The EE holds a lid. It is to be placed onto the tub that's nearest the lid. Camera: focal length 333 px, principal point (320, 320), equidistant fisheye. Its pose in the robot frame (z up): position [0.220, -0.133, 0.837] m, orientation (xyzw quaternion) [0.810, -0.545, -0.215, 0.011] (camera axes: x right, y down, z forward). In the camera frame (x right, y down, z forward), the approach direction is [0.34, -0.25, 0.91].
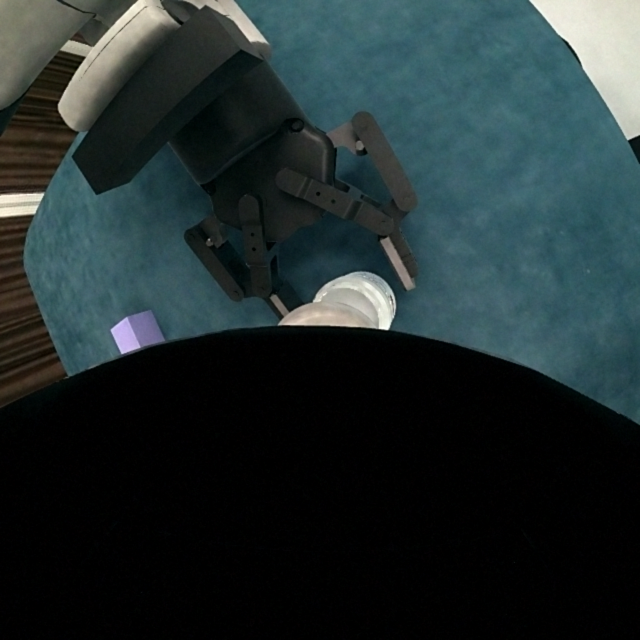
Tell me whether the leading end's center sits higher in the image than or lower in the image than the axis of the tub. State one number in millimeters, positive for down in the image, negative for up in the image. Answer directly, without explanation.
6.4
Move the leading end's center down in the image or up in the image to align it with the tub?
Up
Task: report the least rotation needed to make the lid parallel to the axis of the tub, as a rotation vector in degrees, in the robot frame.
[-19, -3, 0]
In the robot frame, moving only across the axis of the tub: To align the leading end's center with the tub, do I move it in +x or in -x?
+x
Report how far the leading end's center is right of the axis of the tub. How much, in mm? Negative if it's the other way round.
2.2
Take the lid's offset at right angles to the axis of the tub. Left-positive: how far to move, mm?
2.2 mm
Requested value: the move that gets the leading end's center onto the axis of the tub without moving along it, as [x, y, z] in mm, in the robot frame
[5.3, 4.2, 0.0]
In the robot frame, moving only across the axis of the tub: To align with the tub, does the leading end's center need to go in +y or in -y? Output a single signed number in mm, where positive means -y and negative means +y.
-4.2
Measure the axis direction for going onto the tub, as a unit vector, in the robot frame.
[0.00, 0.00, -1.00]
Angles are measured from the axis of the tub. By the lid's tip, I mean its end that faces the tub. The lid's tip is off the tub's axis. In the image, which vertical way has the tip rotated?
Up
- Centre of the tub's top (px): (344, 322)
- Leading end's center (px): (326, 357)
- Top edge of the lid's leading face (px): (326, 300)
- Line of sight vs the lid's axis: 25 degrees
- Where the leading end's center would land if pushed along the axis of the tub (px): (348, 333)
